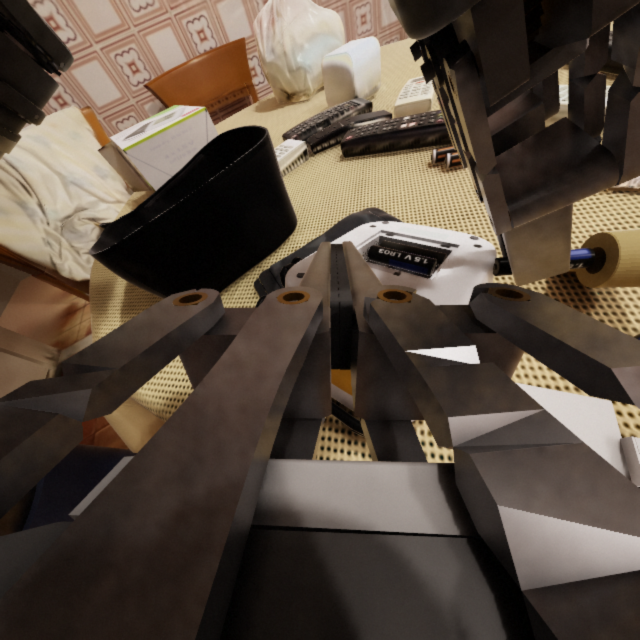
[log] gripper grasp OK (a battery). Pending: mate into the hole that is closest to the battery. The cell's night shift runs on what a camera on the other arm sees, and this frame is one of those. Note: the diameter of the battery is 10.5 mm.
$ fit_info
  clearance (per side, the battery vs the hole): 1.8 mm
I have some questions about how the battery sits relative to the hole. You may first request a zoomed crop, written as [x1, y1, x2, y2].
[540, 200, 640, 300]
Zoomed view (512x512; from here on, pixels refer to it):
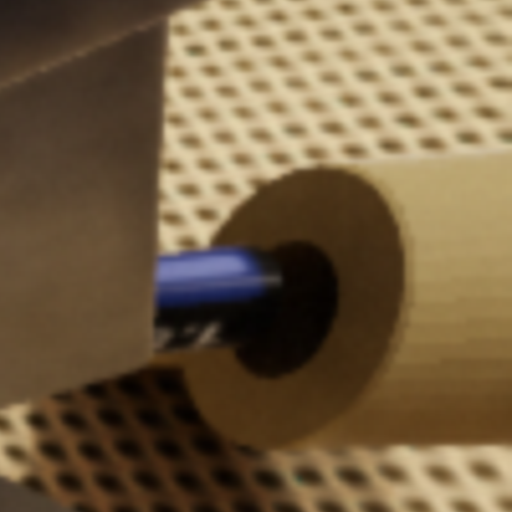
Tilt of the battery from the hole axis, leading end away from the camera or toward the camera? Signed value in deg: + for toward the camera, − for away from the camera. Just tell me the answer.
-5
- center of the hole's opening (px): [280, 310]
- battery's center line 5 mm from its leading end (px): [186, 301]
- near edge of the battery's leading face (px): [290, 292]
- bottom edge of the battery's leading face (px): [240, 346]
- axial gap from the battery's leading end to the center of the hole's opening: 0.0041 m
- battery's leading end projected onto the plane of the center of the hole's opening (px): [296, 292]
